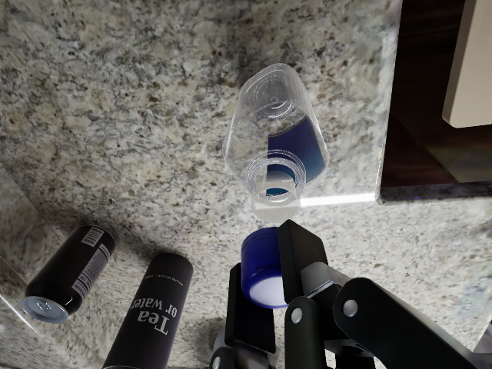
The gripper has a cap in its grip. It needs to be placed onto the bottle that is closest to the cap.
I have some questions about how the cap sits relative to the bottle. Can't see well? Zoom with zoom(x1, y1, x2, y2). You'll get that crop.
zoom(170, 140, 340, 310)
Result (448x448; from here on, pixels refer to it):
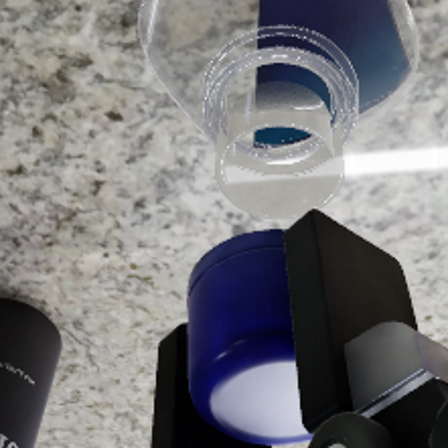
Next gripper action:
Tilt the cap's back end 5.0° to the left, pivoting on its leading end. Move the cap 1.8 mm to the right and 13.4 mm nearer to the camera. Then guide it straight on.
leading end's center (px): [270, 288]
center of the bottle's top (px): [279, 171]
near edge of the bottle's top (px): [279, 118]
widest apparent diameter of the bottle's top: 131 px
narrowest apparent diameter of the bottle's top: 101 px
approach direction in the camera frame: [0.08, -0.57, 0.82]
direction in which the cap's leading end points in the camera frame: [-0.01, -0.58, 0.82]
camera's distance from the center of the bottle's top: 14.2 cm
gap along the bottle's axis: 17.6 mm
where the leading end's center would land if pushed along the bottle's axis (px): [270, 222]
